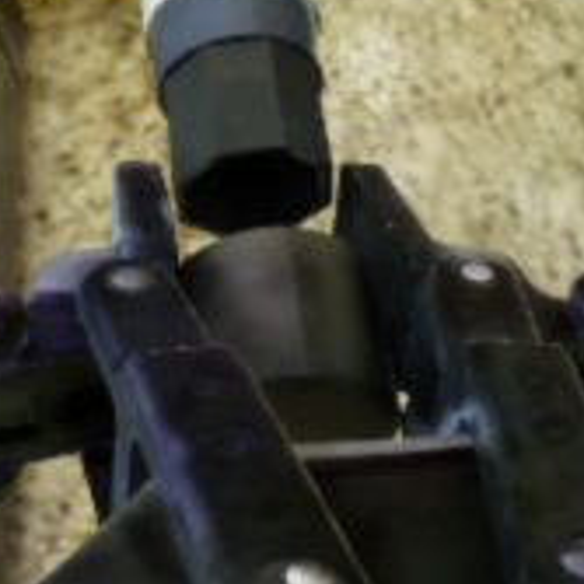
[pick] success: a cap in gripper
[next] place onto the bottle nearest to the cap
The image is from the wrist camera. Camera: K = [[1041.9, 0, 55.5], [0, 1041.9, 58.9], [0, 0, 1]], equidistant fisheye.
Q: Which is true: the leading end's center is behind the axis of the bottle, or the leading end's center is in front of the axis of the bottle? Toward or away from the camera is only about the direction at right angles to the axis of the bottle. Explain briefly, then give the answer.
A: Leading end at (266, 298), bottle at (254, 196)
Gap along the axis ≈ 17.0 mm
Pushed straight on, it lands at (255, 204)
Its miss has a component of 8.4 px away from the viewer
Scale that way ≈ 3.47 px/mm
Offset = 8.4 / 3.47 = 2.4 mm
Answer: Behind
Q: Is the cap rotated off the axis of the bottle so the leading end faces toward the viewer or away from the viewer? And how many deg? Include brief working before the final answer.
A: Leading end at (266, 298)
20 mm back along its center line: (282, 410)
If it were straight, that would be at (280, 422)
The difference has a component of 9.6 px toward the viewer
At about 2.57 px/mm, that's 9.6 / 2.57 = 3.7 mm
Its back end leans asin(3.7 / 20) = 11° that way, so its leading end points away from the viewer
Answer: 11° away
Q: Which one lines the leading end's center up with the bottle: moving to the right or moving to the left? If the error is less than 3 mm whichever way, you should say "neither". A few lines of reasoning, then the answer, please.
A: Leading end at (266, 298), bottle at (254, 196)
Gap along the axis ≈ 17.0 mm
Pushed straight on, it lands at (255, 204)
Its miss has a component of 0.1 px to the right
Scale that way ≈ 6.33 px/mm
Offset = 0.1 / 6.33 = 0.0 mm
Answer: neither
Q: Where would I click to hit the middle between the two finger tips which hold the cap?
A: (247, 212)
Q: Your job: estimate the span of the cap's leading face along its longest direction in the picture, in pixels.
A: 214
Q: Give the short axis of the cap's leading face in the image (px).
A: 133
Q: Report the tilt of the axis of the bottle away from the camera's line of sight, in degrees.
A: 57
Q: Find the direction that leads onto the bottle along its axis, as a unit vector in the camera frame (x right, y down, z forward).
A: [0.01, -0.75, 0.66]
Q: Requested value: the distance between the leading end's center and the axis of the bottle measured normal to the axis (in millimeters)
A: 2.4
